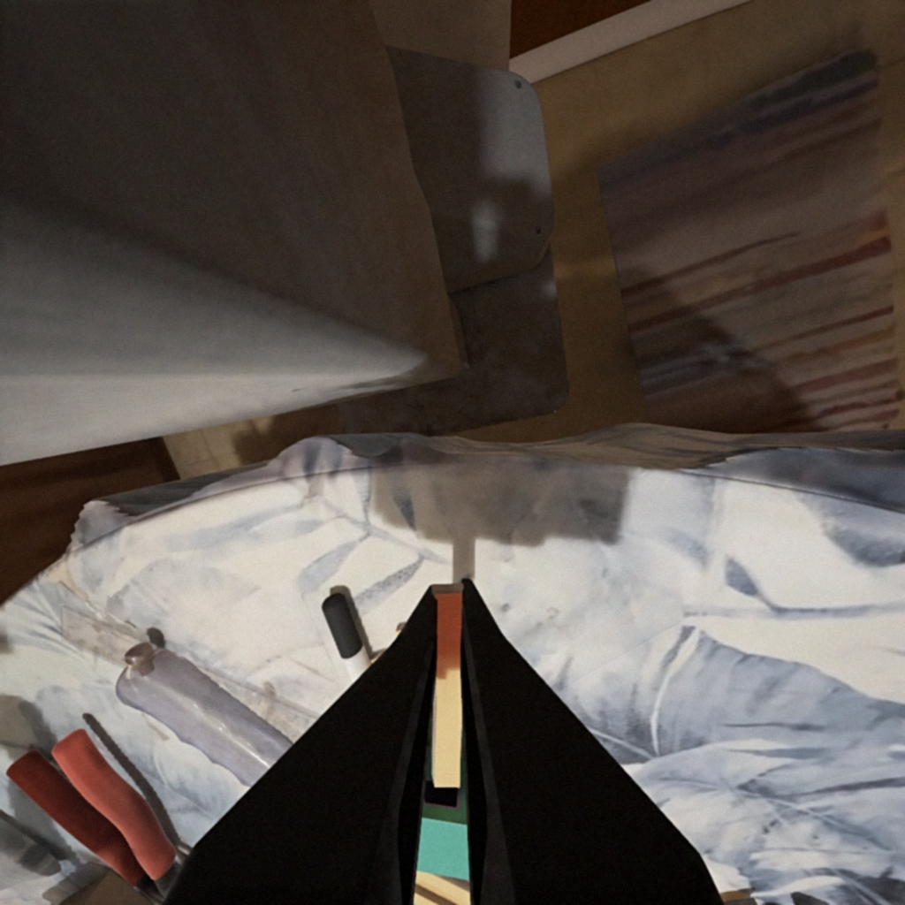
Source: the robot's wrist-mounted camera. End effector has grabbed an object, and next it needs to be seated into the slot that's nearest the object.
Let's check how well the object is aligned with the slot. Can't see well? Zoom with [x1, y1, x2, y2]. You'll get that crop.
[340, 710, 500, 870]
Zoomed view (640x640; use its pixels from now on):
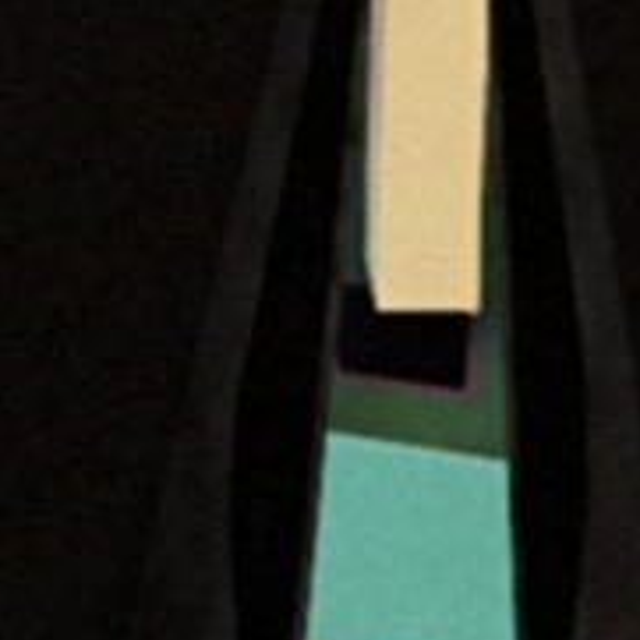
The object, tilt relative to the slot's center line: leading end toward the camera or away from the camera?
Away
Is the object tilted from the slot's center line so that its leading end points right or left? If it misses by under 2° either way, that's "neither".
neither
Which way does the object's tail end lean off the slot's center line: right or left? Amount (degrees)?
0°
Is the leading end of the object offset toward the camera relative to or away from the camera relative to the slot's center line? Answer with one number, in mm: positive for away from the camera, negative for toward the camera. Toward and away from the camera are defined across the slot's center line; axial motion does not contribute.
2.5
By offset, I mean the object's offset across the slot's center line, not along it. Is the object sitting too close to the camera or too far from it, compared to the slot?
Too far
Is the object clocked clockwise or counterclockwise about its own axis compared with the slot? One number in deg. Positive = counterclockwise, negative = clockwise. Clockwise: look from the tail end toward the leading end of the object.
6
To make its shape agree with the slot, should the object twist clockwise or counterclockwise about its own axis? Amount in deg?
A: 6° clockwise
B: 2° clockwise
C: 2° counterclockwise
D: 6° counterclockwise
A
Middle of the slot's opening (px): [397, 334]
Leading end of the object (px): [421, 285]
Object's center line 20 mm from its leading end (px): [422, 156]
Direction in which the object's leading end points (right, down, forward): [-0.01, 0.94, 0.33]
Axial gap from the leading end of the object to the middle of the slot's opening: 1.9 mm
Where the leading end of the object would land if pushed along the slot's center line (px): [422, 299]
